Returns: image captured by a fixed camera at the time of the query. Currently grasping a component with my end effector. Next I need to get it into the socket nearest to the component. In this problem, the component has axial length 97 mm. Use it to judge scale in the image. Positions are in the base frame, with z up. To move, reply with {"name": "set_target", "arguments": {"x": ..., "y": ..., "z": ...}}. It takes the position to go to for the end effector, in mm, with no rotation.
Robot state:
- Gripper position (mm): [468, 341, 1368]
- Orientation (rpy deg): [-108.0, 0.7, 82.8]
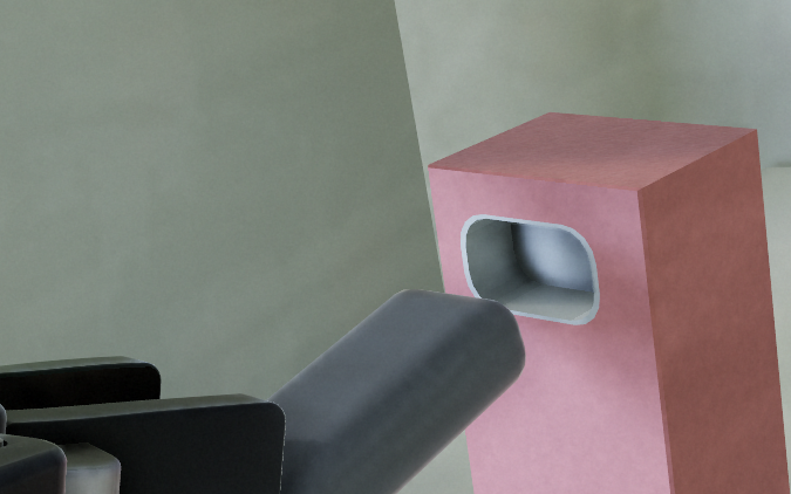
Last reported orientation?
[-108.0, 0.7, 82.8]

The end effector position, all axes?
[468, 341, 1368]
